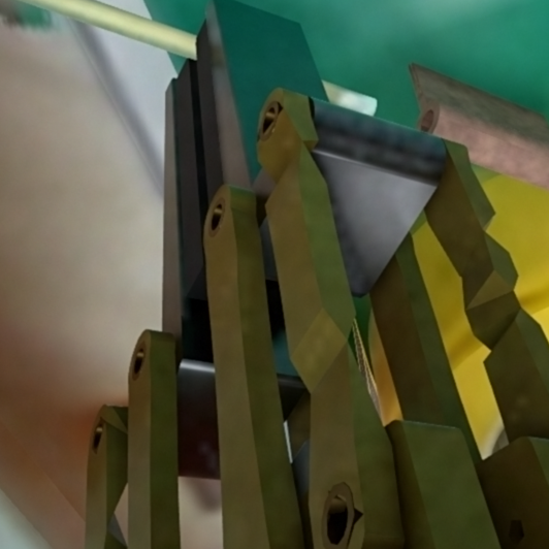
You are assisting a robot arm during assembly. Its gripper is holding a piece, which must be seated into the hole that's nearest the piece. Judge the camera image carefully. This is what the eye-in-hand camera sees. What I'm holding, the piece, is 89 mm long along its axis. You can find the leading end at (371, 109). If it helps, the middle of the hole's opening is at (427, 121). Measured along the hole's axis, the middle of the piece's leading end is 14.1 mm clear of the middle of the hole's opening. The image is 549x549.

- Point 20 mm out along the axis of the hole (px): (356, 94)
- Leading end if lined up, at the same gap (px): (378, 103)
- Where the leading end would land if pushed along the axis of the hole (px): (420, 127)
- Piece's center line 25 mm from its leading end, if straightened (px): (278, 74)
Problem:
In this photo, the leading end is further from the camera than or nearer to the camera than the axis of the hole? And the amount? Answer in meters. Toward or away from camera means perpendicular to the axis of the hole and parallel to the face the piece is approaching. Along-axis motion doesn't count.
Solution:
0.0026 m further
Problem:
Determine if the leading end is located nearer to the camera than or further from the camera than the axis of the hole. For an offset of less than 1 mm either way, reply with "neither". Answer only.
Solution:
Further
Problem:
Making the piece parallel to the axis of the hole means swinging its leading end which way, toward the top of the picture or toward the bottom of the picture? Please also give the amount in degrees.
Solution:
1° down
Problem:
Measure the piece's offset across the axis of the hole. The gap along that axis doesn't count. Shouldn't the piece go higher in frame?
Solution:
Yes
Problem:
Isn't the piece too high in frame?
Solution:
No
